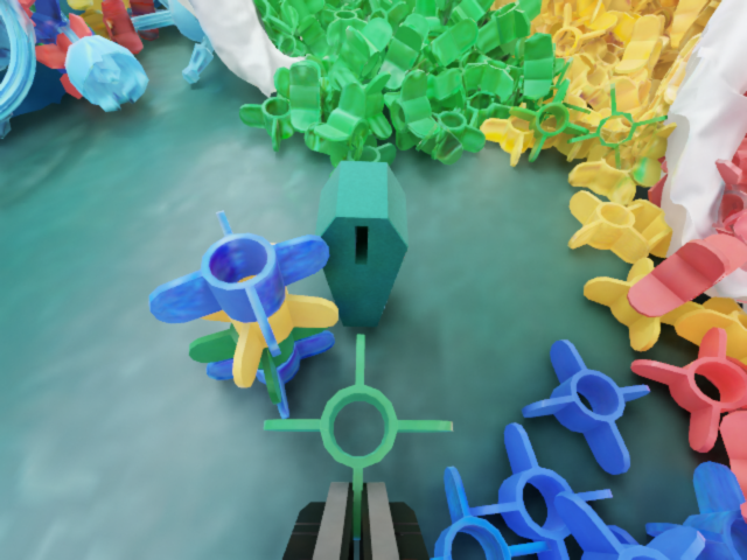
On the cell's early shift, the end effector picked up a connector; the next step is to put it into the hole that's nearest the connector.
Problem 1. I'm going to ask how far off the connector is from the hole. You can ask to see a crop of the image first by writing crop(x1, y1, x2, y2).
crop(150, 140, 570, 560)
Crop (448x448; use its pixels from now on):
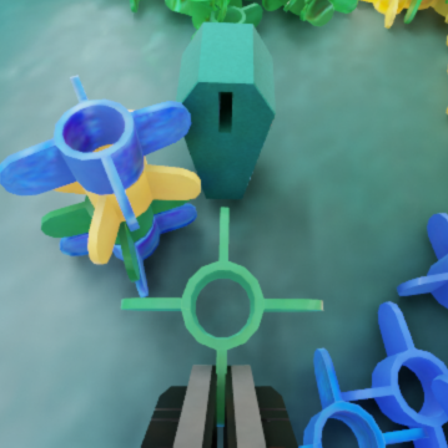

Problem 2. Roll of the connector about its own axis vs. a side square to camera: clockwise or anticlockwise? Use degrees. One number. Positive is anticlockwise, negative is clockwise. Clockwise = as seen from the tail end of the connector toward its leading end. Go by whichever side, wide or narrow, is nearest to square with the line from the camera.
0

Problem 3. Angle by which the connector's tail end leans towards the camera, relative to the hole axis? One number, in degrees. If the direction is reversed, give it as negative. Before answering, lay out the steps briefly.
If it were straight, the connector would be seen about 64° from end-on
It's seen about 74° from end-on
Its tail end leans 74 - 64 = 10° further from the camera, so its leading end points nearer to the camera
So: -10

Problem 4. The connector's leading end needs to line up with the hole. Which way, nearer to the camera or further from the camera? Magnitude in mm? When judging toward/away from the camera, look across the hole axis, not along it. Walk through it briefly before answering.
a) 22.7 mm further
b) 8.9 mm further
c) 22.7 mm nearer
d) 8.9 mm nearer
Leading end at (224, 209), hole at (225, 113)
Gap along the axis ≈ 32.0 mm
Pushed straight in, it lands at (227, 129)
Its miss has a component of 15.9 px further from the camera
Scale that way ≈ 1.78 px/mm
Offset = 15.9 / 1.78 = 8.9 mm
So: d

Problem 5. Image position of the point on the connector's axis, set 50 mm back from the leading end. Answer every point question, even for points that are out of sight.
(221, 394)

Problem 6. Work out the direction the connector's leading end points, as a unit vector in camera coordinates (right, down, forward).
[0.00, -0.91, 0.42]

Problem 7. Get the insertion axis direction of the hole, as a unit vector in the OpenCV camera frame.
[0.01, -0.82, 0.58]

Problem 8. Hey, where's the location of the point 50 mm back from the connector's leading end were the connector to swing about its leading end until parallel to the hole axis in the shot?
(218, 396)
